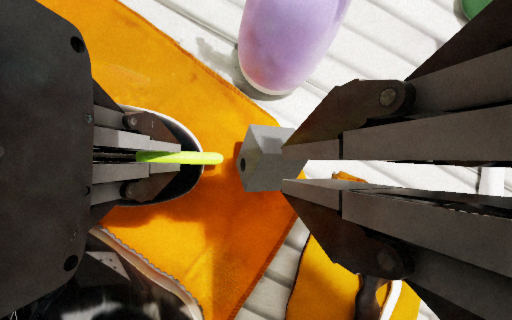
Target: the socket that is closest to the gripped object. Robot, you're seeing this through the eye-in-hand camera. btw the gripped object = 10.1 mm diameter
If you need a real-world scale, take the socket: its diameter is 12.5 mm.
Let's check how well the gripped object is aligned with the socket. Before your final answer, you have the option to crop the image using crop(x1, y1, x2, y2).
crop(170, 120, 270, 220)
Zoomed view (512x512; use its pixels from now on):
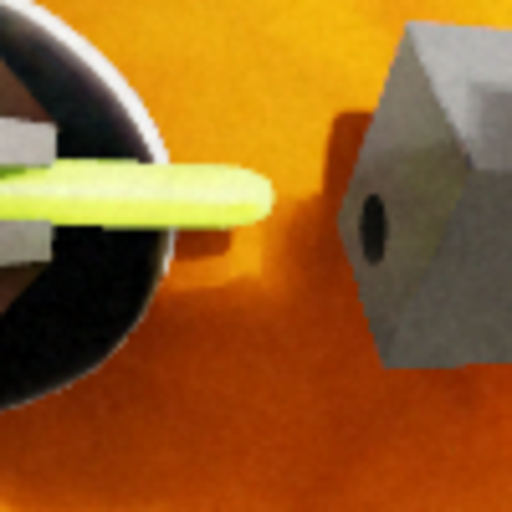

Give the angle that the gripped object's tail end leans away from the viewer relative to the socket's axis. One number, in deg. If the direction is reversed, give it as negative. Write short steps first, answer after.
If it were straight, the gripped object would be seen about 74° from end-on
It's seen about 73° from end-on
Its tail end leans 74 - 73 = 1° toward the viewer, so its leading end points away from the viewer
So: -1

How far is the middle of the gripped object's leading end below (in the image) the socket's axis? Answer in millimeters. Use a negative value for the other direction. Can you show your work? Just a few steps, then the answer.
Leading end at (267, 197), socket at (373, 229)
Gap along the axis ≈ 17.4 mm
Pushed straight in, it lands at (365, 199)
Its miss has a component of 29.8 px toward the top of the picture
Scale that way ≈ 5.82 px/mm
Offset = 29.8 / 5.82 = 5.1 mm
So: -5.1
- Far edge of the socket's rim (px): (360, 228)
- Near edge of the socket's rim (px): (387, 230)
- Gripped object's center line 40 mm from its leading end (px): (10, 189)
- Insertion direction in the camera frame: [0.91, 0.01, 0.42]
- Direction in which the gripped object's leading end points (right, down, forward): [0.90, 0.03, 0.44]
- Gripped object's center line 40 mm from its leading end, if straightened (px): (10, 193)
